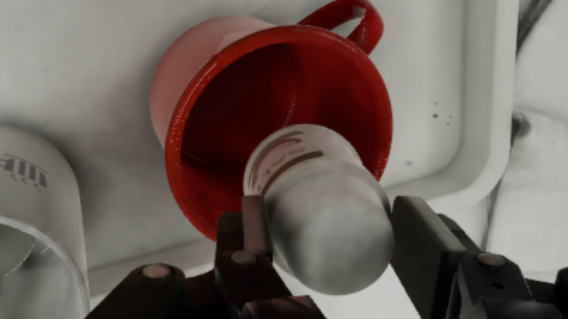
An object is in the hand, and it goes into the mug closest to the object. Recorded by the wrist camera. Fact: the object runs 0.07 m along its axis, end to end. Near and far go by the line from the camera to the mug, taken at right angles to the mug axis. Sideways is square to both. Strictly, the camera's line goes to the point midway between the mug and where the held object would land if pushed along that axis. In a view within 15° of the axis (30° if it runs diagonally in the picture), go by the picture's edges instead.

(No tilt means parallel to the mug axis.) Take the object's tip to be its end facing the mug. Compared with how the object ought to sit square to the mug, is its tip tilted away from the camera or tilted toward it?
Away from the camera
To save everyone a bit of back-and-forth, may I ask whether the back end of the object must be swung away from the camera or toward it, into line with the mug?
Away
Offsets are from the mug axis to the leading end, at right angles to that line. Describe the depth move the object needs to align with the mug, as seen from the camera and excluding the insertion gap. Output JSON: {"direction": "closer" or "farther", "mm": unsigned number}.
{"direction": "closer", "mm": 10.5}
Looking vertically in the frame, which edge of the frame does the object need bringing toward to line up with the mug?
The top edge
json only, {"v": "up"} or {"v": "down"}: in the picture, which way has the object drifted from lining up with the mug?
{"v": "down"}
